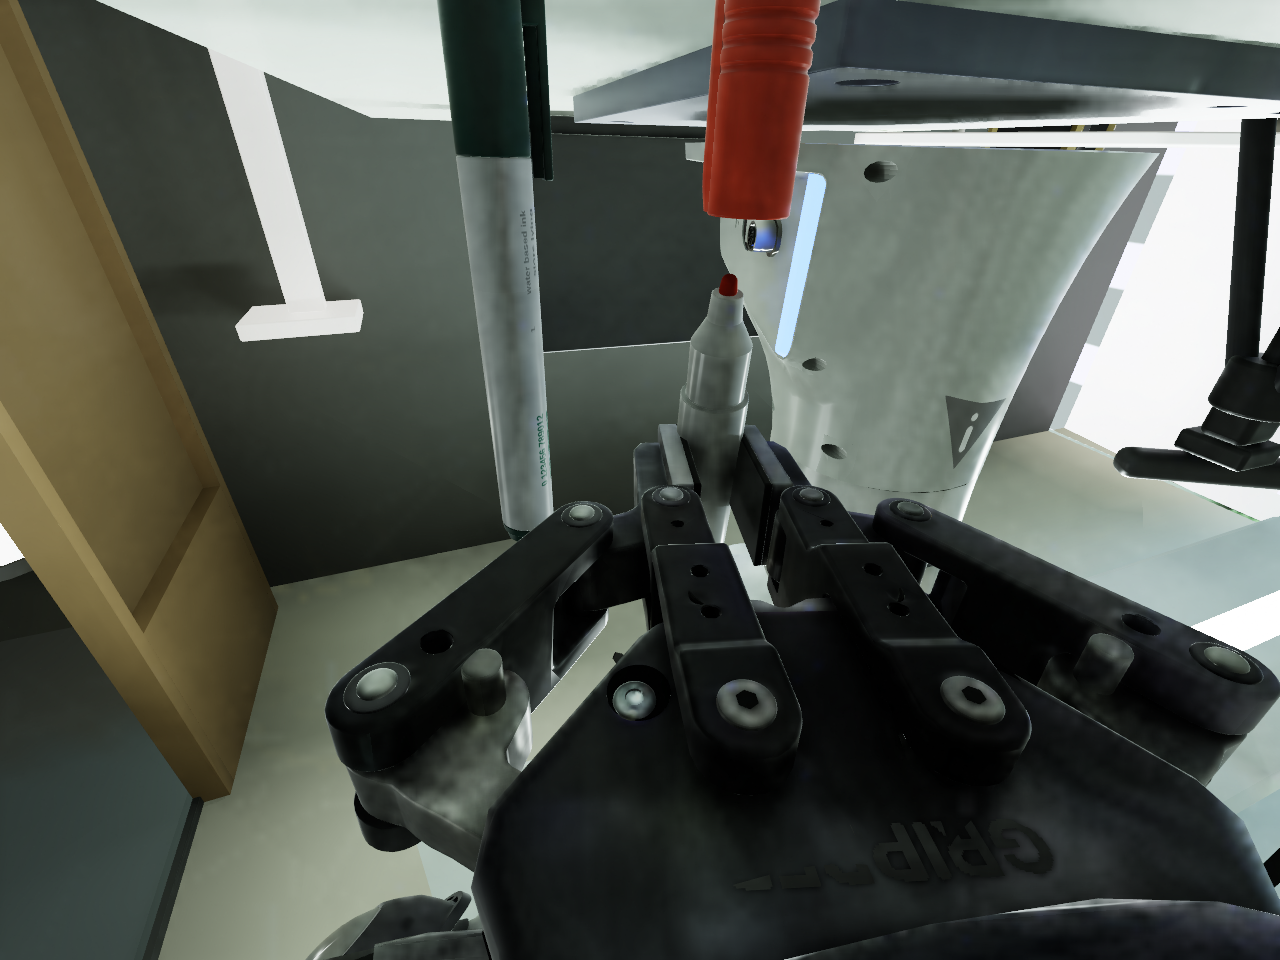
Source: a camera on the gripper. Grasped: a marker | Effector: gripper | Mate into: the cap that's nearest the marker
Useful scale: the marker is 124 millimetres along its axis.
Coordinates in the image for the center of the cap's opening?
(747, 214)

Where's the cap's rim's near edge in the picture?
(747, 218)

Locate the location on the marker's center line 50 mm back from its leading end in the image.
(706, 455)

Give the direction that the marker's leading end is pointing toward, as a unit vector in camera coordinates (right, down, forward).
[0.02, -0.75, -0.66]

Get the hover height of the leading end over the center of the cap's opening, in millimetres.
12 mm

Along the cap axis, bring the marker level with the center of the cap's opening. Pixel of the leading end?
(735, 215)

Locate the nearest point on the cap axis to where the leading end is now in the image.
(741, 273)

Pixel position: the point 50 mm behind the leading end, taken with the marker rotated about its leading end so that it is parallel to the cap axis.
(712, 475)

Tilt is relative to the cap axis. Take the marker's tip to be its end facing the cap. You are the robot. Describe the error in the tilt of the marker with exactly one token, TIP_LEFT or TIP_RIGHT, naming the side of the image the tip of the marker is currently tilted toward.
TIP_RIGHT

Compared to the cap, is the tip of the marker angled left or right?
Right.

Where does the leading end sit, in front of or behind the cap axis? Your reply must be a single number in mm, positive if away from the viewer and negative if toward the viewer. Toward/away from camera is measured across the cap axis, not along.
-2

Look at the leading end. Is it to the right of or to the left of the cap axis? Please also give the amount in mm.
Left, 2 mm

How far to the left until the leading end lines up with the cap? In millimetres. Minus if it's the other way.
-2

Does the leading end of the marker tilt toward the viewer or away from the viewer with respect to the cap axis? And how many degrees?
Toward, 11°

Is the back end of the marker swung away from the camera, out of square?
Yes

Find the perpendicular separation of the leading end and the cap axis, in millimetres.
3 mm
